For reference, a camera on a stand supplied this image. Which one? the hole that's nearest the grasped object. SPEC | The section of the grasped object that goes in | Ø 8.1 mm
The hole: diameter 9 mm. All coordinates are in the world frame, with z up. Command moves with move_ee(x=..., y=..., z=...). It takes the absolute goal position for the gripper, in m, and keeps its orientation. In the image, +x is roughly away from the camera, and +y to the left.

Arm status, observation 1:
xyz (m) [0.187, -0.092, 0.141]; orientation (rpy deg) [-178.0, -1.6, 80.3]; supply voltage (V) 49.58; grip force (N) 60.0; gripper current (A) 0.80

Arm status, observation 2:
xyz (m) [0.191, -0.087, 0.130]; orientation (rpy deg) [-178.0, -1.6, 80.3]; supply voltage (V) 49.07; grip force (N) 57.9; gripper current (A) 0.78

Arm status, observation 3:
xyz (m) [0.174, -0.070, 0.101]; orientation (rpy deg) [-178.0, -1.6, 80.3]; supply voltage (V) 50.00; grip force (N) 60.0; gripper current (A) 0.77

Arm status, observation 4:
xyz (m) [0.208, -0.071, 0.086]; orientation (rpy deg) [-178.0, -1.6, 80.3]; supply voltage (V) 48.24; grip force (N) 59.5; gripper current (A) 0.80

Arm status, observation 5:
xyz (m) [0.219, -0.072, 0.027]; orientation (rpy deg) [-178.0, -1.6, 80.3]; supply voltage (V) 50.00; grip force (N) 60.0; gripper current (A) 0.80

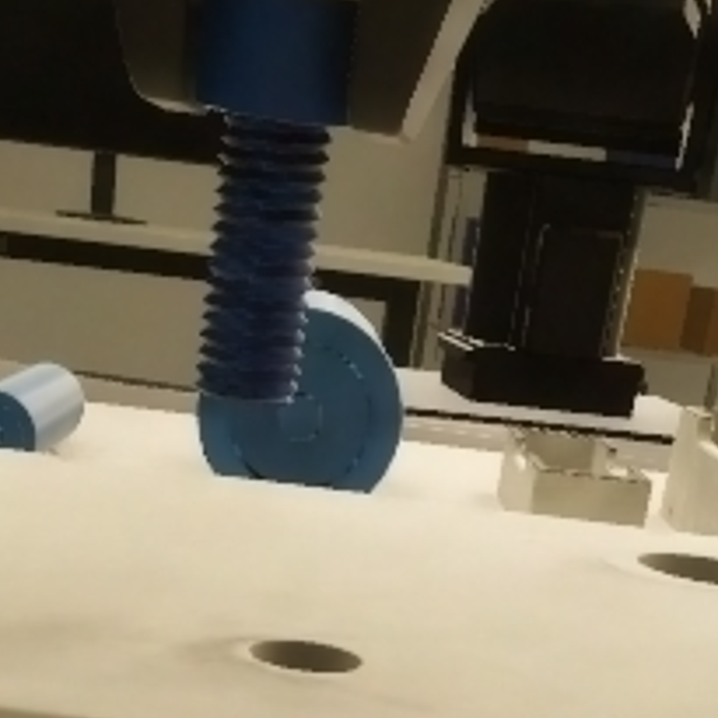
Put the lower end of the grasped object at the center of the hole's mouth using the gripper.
move_ee(x=0.211, y=-0.079, z=0.009)

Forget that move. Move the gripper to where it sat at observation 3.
move_ee(x=0.174, y=-0.070, z=0.101)

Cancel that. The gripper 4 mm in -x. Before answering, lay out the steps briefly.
Now at [0.219, -0.072, 0.027]
Move by [-0.004, 0.000, 0.000]
x: 0.219 - 0.004 = 0.215
y: -0.072 + 0.000 = -0.072
z: 0.027 + 0.000 = 0.027
Answer: move_ee(x=0.215, y=-0.072, z=0.027)
